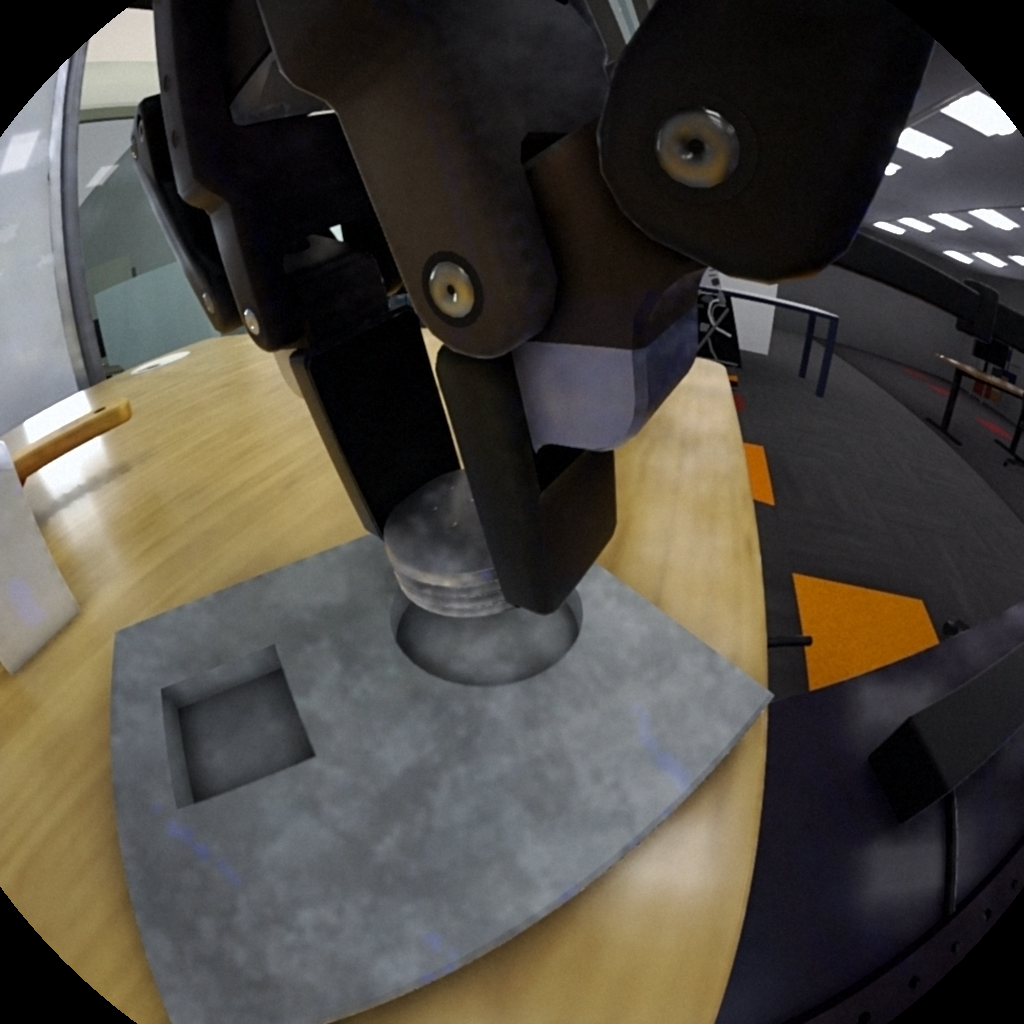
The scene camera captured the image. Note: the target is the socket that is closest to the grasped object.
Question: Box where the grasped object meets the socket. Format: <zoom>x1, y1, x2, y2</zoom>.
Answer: <zoom>370, 430, 720, 780</zoom>
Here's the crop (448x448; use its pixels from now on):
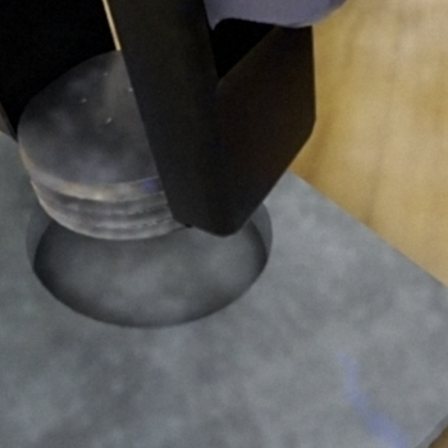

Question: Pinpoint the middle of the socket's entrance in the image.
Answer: [148, 225]

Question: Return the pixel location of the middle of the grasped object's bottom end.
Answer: [142, 154]

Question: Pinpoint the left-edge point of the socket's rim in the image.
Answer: [26, 229]

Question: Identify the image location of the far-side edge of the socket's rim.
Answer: [145, 149]

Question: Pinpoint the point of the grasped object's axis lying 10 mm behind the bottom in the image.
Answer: [129, 94]

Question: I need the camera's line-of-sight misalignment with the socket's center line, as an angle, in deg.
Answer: 44.4

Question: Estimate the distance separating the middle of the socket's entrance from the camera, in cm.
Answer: 8.2 cm

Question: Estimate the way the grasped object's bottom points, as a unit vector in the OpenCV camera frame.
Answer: [0.13, 0.81, 0.57]

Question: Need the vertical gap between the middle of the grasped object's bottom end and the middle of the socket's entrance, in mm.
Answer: 12

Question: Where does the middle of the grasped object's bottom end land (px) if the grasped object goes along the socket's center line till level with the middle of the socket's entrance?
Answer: [145, 216]

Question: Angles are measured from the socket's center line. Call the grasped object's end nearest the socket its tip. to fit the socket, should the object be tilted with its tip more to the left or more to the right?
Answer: left

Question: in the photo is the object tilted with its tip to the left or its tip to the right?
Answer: right

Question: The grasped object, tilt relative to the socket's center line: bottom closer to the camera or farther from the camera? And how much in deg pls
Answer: 1.4° farther

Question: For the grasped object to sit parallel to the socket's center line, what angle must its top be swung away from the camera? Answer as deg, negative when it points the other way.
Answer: 1.4

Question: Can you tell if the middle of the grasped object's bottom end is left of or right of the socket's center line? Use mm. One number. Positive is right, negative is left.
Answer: 0

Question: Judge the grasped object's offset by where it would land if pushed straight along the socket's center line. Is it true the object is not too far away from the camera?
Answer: No

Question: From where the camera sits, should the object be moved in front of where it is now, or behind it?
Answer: in front
